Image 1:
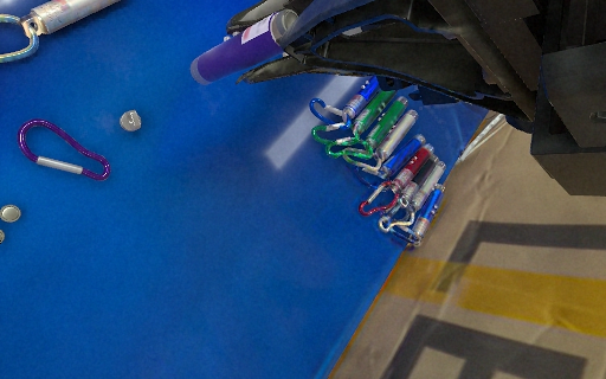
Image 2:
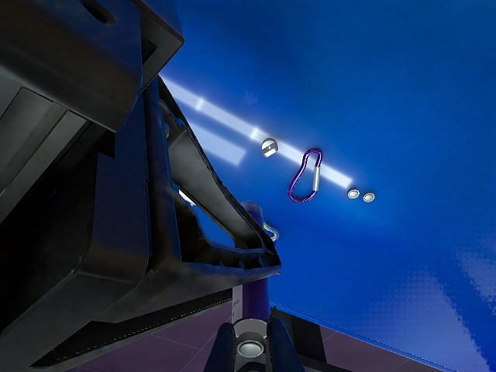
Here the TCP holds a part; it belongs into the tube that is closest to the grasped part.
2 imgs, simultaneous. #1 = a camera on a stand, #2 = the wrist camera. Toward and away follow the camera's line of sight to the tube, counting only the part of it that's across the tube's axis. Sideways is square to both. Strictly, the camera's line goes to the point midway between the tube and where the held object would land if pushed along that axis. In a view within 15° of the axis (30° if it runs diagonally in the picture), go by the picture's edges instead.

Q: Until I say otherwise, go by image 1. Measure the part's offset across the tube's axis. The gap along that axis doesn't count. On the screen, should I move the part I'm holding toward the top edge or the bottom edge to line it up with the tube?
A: bottom
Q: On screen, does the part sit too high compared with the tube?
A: Yes
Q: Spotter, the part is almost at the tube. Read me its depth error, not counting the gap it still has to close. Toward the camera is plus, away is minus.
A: +0.7 mm
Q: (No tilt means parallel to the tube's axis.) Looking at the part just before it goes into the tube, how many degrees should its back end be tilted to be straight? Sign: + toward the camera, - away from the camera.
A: +4°
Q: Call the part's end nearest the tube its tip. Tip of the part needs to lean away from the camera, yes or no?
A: Yes
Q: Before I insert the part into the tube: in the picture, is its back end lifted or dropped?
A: Dropped
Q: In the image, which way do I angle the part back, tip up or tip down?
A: Tip down
